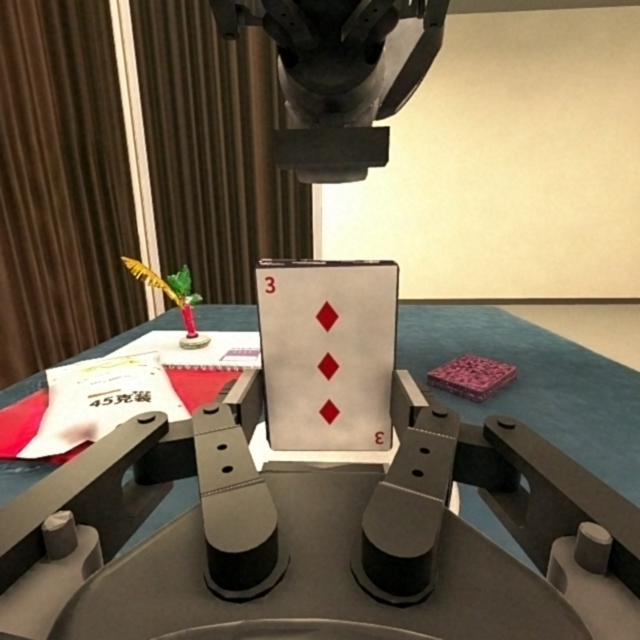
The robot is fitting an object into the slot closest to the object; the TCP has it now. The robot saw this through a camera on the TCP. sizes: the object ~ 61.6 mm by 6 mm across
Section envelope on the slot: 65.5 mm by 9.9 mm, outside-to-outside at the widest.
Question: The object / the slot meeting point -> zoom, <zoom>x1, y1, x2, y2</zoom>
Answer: <zoom>160, 240, 490, 570</zoom>
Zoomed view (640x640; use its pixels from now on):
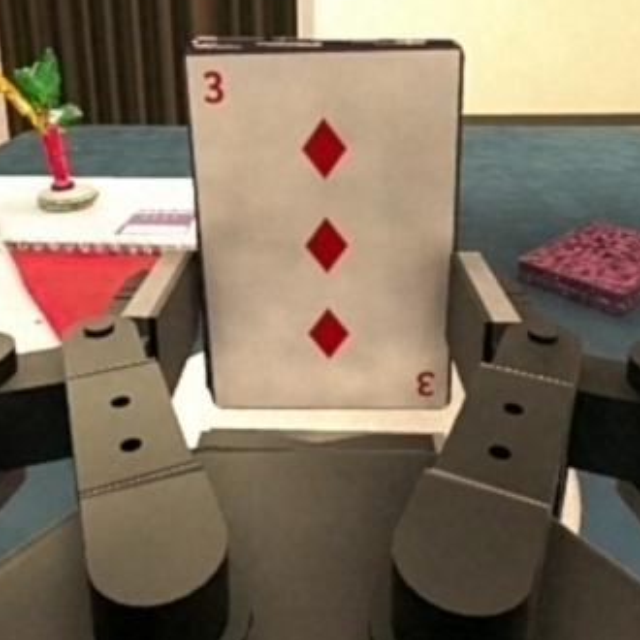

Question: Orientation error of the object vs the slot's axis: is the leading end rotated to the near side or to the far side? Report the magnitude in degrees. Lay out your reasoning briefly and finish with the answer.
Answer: If it were straight, the object would be seen about 55° from end-on
It's seen about 52° from end-on
Its tail end leans 55 - 52 = 3° to the near side, so its leading end points to the far side
Final answer: 3 deg to the far side

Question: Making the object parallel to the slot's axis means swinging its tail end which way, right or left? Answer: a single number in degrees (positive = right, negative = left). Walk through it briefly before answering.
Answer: Leading end at (327, 403)
50 mm back along its center line: (325, 219)
If it were straight, that would be at (325, 216)
The difference has a component of 0.1 px left
At about 4.31 px/mm, that's 0.1 / 4.31 = 0.0 mm
Its tail end leans asin(0.0 / 50) = 0° that way
Final answer: 0

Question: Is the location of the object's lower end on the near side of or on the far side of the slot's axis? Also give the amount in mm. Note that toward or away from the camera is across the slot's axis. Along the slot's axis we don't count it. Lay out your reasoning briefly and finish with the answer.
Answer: Leading end at (327, 403), slot at (329, 442)
Gap along the axis ≈ 14.3 mm
Pushed straight in, it lands at (327, 451)
Its miss has a component of 9.4 px to the near side
Scale that way ≈ 2.61 px/mm
Offset = 9.4 / 2.61 = 3.6 mm
Final answer: 3.6 mm to the near side
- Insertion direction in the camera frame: [0.01, 0.97, 0.25]
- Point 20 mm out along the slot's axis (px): (328, 374)
